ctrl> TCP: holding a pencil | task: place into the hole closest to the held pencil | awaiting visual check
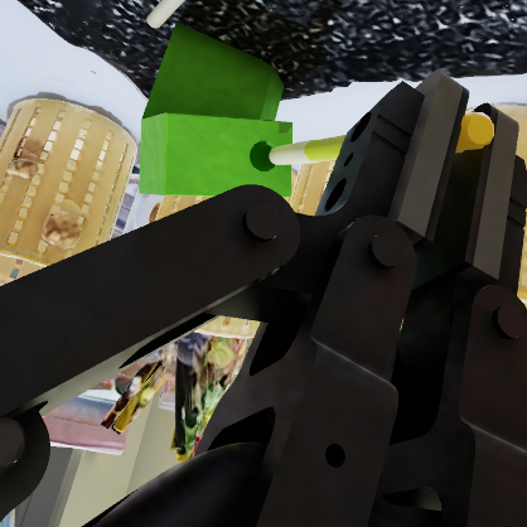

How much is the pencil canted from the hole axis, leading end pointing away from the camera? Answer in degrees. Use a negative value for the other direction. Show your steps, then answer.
If it were straight, the pencil would be seen about 24° from end-on
It's seen about 12° from end-on
Its tail end leans 24 - 12 = 12° towards the camera, so its leading end points away from the camera
So: 12

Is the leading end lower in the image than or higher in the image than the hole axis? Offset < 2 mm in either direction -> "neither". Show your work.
Leading end at [277, 156], hole at [264, 156]
Gap along the axis ≈ 4.4 mm
Pushed straight in, it lands at [272, 156]
Its miss has a component of 0.7 px down in the image
Scale that way ≈ 2.41 px/mm
Offset = 0.7 / 2.41 = 0.3 mm
So: neither

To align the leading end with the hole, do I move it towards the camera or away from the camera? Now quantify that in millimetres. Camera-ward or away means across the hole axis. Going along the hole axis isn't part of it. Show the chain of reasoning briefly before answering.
Leading end at [277, 156], hole at [264, 156]
Gap along the axis ≈ 4.4 mm
Pushed straight in, it lands at [272, 156]
Its miss has a component of 8.3 px away from the camera
Scale that way ≈ 2.22 px/mm
Offset = 8.3 / 2.22 = 3.7 mm
So: towards, 3.7 mm

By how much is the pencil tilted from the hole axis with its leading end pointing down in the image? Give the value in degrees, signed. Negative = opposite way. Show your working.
Leading end at [277, 156]
50 mm back along its center line: [306, 152]
If it were straight, that would be at [336, 152]
The difference has a component of 1.9 px up in the image
At about 2.89 px/mm, that's 1.9 / 2.89 = 0.7 mm
Its tail end leans asin(0.7 / 50) = 1° that way, so its leading end points down in the image
So: 1
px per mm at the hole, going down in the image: 2.4
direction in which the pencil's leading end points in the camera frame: [-0.28, 0.01, 0.96]
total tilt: 13°
